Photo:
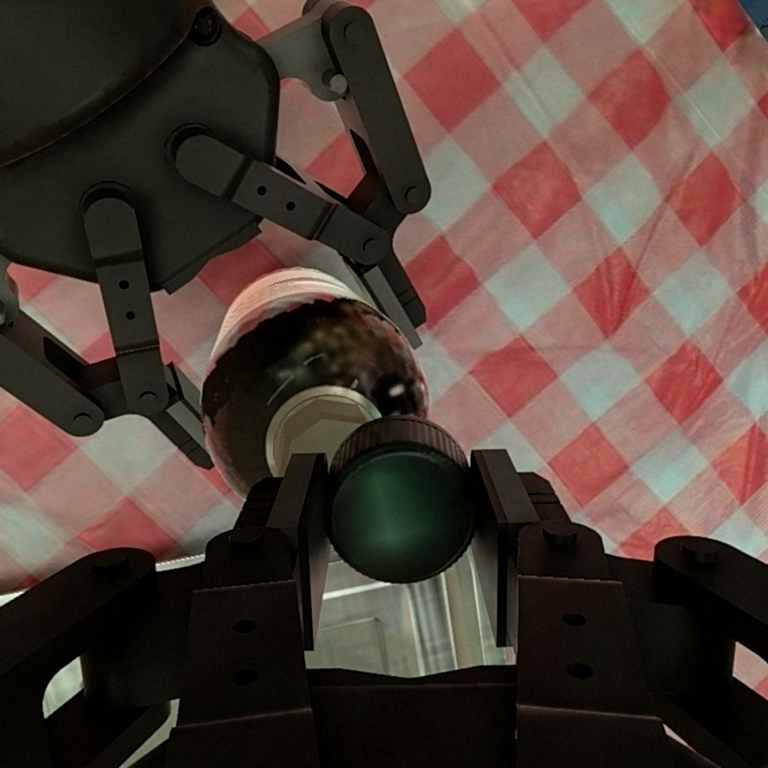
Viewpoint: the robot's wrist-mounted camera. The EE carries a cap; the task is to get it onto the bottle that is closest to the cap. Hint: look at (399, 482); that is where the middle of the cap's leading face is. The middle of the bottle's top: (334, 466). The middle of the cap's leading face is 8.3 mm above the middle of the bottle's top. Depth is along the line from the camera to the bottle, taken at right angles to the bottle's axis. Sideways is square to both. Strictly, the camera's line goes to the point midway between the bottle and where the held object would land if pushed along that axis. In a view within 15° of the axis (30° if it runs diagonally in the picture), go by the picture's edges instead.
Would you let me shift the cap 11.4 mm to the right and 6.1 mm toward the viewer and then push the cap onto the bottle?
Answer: No. That move goes the wrong way. Swing the cap's back end 10 deg to the right, pivoting on its leading end. Move the cap 11.4 mm to the left and 6.1 mm toward the viewer. Then guide it straight on.
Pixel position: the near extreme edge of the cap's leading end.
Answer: (373, 418)
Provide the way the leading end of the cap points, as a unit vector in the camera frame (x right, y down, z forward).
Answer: [0.00, -0.27, 0.96]
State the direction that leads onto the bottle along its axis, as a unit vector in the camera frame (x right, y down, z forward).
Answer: [-0.16, -0.20, 0.97]
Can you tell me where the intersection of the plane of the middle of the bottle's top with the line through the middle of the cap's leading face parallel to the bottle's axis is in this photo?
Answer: (392, 469)
